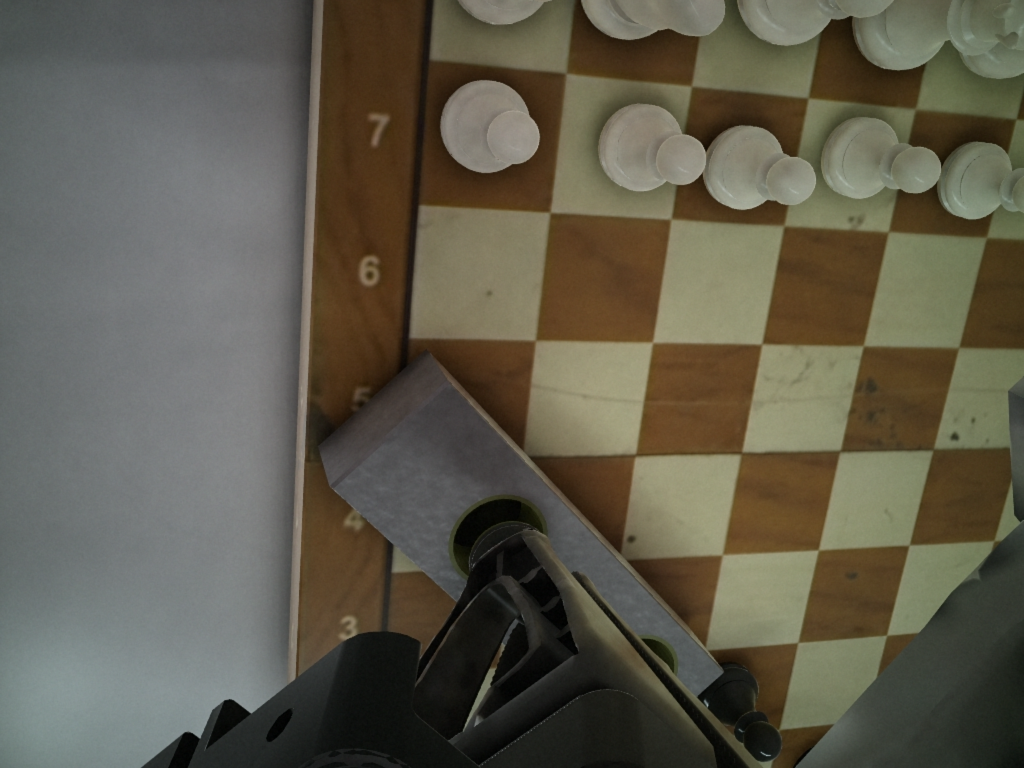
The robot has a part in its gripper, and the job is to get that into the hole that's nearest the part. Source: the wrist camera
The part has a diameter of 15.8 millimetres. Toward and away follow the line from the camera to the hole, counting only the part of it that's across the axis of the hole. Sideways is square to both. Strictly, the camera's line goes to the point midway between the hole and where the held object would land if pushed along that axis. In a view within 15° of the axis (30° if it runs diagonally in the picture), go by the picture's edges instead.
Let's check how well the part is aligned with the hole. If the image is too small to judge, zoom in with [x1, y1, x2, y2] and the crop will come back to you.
[410, 470, 580, 640]
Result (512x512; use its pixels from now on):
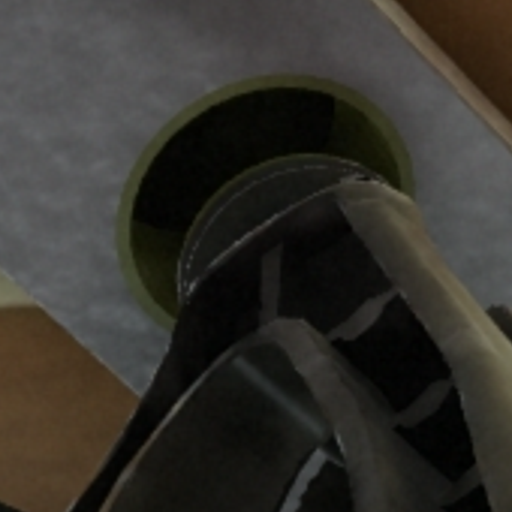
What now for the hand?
Swing the part's back end 10° to the far side, pivoting on its leading end. Shift the part 3.0 mm to the near side. Then push it straight in.
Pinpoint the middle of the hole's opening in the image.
(267, 215)
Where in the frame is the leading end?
(300, 273)
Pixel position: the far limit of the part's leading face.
(358, 374)
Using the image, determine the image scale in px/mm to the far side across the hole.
13.6
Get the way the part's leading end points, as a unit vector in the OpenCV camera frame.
[-0.20, -0.18, 0.96]
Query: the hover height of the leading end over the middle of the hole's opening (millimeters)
3.0 mm
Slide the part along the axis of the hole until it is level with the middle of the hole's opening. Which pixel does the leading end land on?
(287, 250)
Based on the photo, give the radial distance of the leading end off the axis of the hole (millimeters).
3.0 mm
